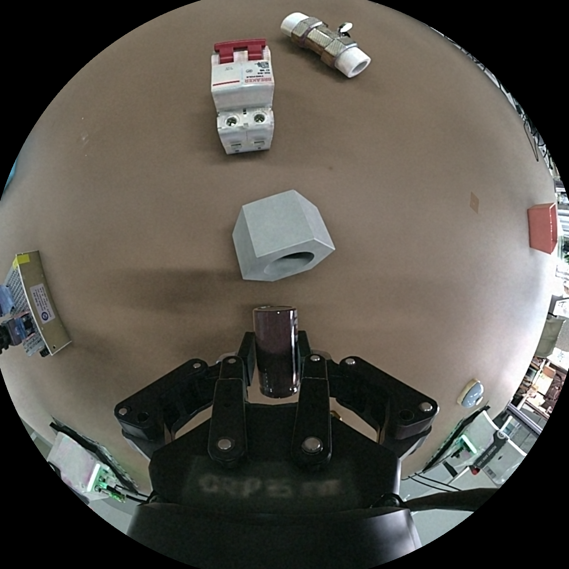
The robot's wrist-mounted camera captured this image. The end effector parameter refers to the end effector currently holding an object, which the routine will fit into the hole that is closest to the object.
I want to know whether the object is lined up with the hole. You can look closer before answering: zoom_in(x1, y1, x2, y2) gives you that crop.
zoom_in(140, 220, 380, 460)
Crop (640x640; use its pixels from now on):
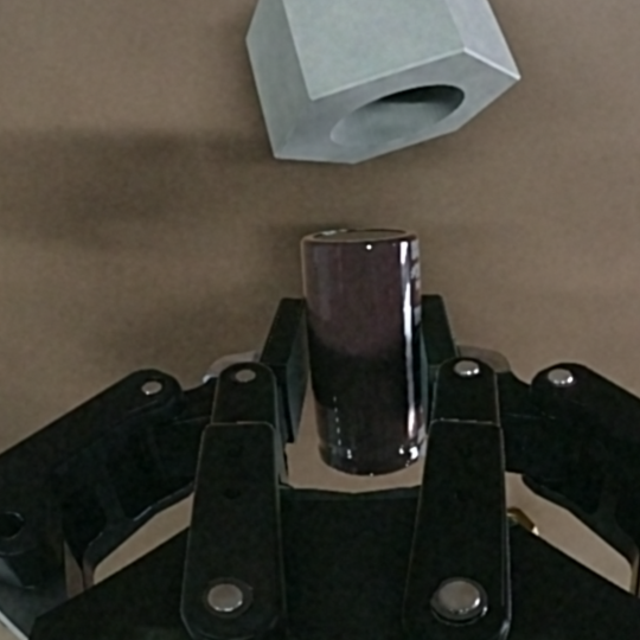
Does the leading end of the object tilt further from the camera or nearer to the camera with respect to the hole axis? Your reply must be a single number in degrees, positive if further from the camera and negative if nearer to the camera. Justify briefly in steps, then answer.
If it were straight, the object would be seen about 82° from end-on
It's seen about 96° from end-on
Its tail end leans 96 - 82 = 14° further from the camera, so its leading end points nearer to the camera
Final answer: -14
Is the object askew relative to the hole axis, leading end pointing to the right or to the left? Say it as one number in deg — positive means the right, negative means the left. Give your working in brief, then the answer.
Leading end at [359, 234]
50 mm back along its center line: [369, 418]
If it were straight, that would be at [419, 424]
The difference has a component of 49.3 px to the left
At about 3.89 px/mm, that's 49.3 / 3.89 = 12.7 mm
Its tail end leans asin(12.7 / 50) = 15° that way, so its leading end points to the right
Final answer: +15
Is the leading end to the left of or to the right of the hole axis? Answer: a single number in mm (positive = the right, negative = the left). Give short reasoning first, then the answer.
Leading end at [359, 234], hole at [398, 117]
Gap along the axis ≈ 18.9 mm
Pushed straight in, it lands at [338, 164]
Its miss has a component of 71.1 px to the left
Scale that way ≈ 4.21 px/mm
Offset = 71.1 / 4.21 = 16.9 mm
Final answer: -16.9
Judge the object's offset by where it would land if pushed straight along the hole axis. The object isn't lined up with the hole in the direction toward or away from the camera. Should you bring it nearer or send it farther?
Nearer
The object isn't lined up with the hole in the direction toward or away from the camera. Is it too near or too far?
Too far
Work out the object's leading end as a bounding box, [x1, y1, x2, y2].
[300, 228, 417, 242]
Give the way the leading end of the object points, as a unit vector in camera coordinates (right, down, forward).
[-0.05, -1.00, 0.00]
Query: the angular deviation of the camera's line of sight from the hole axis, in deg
72°
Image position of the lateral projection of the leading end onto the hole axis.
[425, 198]
